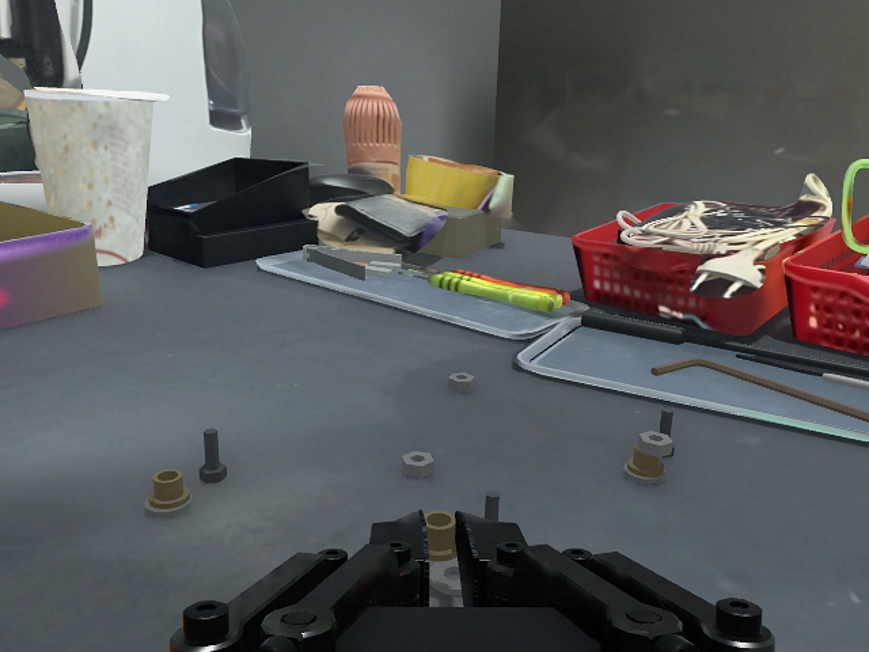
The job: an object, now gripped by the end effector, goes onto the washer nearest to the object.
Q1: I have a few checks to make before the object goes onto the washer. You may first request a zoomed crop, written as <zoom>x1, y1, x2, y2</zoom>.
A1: <zoom>340, 452, 540, 652</zoom>
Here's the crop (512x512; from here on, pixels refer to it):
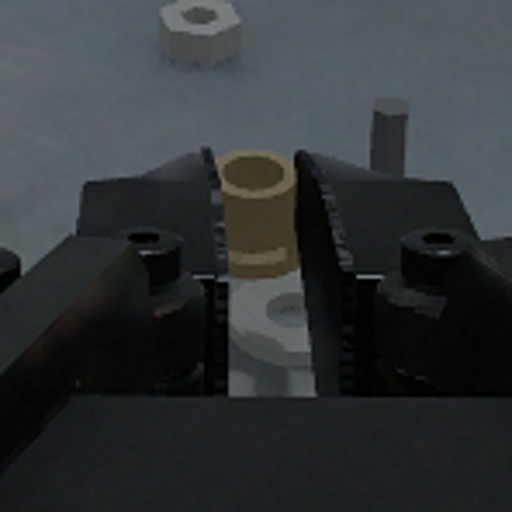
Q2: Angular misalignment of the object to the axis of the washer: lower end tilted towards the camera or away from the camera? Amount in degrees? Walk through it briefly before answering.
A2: Lower end at [251, 243]
10 mm back along its center line: [253, 164]
If it were straight, that would be at [254, 164]
The difference has a component of 0.5 px towards the camera
At about 4.86 px/mm, that's 0.5 / 4.86 = 0.1 mm
Its upper end leans asin(0.1 / 10) = 1° that way, so its lower end points away from the camera
Answer: 1 deg away
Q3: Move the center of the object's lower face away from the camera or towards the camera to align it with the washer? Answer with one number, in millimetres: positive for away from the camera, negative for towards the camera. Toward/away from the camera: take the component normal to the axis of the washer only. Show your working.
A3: Lower end at [251, 243], washer at [294, 310]
Gap along the axis ≈ 15.9 mm
Pushed straight on, it lands at [247, 364]
Its miss has a component of 56.0 px towards the camera
Scale that way ≈ 5.28 px/mm
Offset = 56.0 / 5.28 = 10.6 mm
Answer: +10.6
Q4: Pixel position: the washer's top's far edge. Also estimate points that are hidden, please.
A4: [295, 271]
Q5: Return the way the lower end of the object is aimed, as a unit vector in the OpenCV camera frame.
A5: [-0.02, 0.95, 0.32]
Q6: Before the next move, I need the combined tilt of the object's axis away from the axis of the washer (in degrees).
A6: 1
